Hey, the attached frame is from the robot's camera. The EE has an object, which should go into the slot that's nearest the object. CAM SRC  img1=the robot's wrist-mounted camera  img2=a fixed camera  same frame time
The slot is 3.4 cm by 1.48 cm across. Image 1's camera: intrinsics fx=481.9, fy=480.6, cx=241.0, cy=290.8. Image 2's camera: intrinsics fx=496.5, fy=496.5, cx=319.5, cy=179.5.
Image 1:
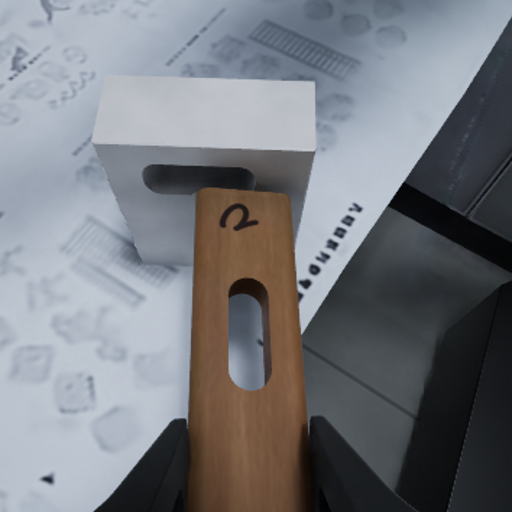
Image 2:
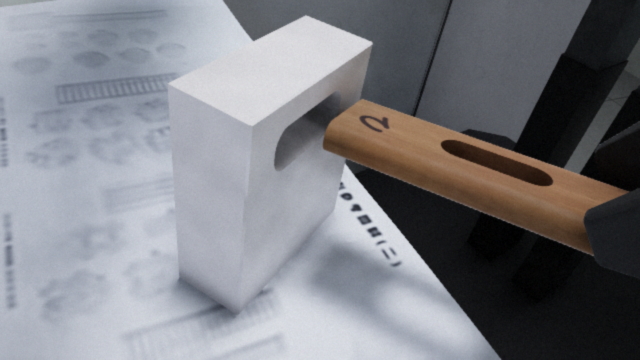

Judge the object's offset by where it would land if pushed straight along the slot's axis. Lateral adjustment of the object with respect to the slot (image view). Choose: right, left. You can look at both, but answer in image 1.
Left
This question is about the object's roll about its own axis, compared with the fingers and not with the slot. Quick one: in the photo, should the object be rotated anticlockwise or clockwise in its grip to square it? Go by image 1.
It should be rotated anticlockwise in its grip.
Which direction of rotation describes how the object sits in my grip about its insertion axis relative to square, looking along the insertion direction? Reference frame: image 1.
Clockwise
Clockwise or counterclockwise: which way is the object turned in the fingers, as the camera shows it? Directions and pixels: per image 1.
clockwise
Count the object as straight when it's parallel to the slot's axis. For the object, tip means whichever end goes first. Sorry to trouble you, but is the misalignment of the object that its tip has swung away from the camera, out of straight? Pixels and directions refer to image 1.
Yes
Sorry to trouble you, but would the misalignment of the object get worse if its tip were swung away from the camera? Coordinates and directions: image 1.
Yes
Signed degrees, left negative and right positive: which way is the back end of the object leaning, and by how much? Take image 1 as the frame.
+3°
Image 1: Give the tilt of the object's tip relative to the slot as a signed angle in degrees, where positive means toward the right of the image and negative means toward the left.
-3°
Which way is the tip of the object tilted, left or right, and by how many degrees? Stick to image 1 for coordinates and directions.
Left, 3 degrees
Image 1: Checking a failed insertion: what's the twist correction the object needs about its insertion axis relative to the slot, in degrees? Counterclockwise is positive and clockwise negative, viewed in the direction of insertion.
8°
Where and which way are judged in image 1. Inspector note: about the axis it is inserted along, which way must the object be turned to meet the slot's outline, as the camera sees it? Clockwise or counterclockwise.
counterclockwise
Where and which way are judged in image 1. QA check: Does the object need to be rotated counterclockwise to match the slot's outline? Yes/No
Yes
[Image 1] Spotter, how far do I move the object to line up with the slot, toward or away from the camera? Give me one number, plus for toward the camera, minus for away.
+2 mm
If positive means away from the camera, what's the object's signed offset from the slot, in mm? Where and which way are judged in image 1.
+2 mm
